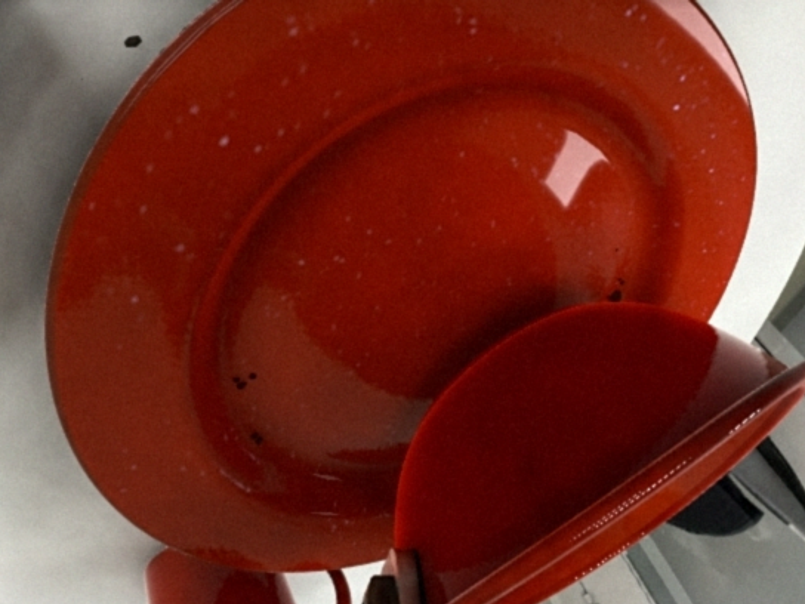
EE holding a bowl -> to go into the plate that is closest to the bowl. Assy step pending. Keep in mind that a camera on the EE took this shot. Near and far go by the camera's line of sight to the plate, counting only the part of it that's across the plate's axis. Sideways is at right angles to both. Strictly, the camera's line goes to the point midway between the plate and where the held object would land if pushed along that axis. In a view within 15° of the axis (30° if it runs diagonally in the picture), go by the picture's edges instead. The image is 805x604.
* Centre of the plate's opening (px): (514, 354)
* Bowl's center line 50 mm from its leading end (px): (605, 512)
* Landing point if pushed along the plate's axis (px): (522, 394)

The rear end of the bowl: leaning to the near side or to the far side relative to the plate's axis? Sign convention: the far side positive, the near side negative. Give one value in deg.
4

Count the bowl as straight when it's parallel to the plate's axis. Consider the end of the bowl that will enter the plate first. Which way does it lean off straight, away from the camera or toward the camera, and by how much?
Toward the camera, 4°
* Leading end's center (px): (527, 401)
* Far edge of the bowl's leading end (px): (553, 434)

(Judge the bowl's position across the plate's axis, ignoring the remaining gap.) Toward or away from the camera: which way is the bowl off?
Away from the camera

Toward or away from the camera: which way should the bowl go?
Toward the camera
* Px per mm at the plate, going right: 3.0
